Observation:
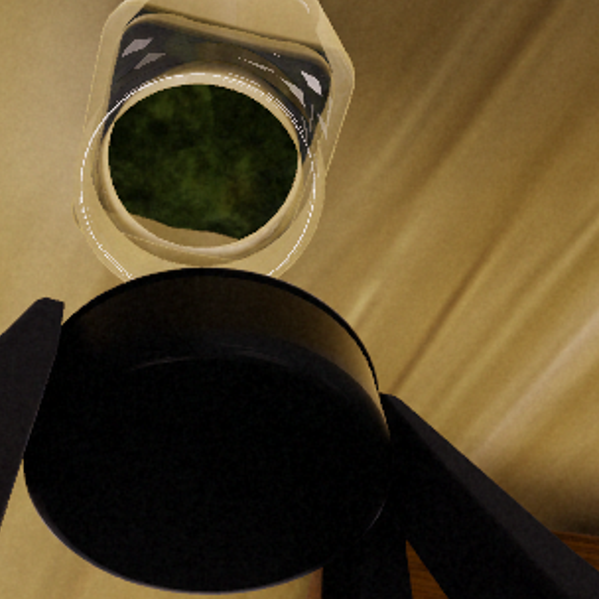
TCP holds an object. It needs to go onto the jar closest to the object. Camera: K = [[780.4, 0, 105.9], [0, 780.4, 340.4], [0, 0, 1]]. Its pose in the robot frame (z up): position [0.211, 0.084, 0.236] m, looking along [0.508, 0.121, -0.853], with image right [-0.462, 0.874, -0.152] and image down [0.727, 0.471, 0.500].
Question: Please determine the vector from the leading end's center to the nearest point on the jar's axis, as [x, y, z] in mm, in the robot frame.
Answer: [-14.9, -11.6, 0.0]

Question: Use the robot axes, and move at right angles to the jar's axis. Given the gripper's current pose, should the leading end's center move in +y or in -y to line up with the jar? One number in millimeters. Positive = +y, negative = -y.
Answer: -12

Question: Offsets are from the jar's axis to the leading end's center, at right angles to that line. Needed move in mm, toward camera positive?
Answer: 18 mm

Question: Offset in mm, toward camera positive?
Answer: -18 mm

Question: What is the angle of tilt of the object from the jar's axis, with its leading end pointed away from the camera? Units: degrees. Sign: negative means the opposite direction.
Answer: -6

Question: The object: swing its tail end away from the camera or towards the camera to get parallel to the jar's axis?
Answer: Towards
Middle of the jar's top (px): [196, 195]
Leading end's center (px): [201, 410]
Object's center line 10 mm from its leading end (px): [202, 467]
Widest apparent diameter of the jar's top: 255 px
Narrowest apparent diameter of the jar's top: 243 px
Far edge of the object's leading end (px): [185, 522]
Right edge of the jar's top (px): [325, 207]
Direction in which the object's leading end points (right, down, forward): [0.08, -0.60, 0.80]

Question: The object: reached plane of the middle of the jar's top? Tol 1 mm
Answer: No
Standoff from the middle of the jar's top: 29 mm
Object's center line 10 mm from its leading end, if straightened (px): [197, 459]
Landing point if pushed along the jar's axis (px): [210, 307]
